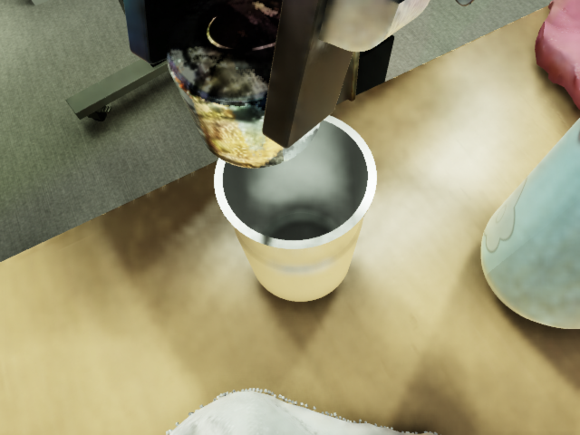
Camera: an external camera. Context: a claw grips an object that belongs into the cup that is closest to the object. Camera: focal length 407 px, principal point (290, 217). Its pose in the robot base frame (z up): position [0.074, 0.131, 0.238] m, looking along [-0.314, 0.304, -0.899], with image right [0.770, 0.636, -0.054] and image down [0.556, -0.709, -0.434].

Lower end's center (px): (259, 113)
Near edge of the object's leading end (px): (265, 168)
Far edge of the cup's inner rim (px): (286, 117)
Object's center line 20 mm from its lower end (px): (248, 66)
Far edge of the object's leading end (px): (253, 65)
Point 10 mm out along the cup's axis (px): (293, 158)
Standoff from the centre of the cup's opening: 27.7 mm
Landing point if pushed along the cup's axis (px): (268, 164)
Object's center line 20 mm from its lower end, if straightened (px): (249, 62)
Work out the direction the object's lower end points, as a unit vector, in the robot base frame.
[-0.04, 0.05, -1.00]
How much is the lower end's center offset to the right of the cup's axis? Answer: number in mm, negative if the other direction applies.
-8.9
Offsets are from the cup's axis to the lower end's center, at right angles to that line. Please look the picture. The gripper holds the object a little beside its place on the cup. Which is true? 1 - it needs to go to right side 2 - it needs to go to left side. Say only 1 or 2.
1
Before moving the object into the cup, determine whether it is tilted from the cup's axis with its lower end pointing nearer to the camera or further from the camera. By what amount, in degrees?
4° further
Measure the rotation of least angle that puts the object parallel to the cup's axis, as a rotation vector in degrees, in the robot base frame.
[-3, -2, 0]
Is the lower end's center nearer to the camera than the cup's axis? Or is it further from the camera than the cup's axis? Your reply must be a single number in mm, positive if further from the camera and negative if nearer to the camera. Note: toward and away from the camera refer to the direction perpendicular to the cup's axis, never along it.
5.5
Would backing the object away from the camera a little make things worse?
Yes
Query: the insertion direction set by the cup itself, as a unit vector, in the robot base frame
[0.00, 0.00, -1.00]
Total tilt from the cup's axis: 4°
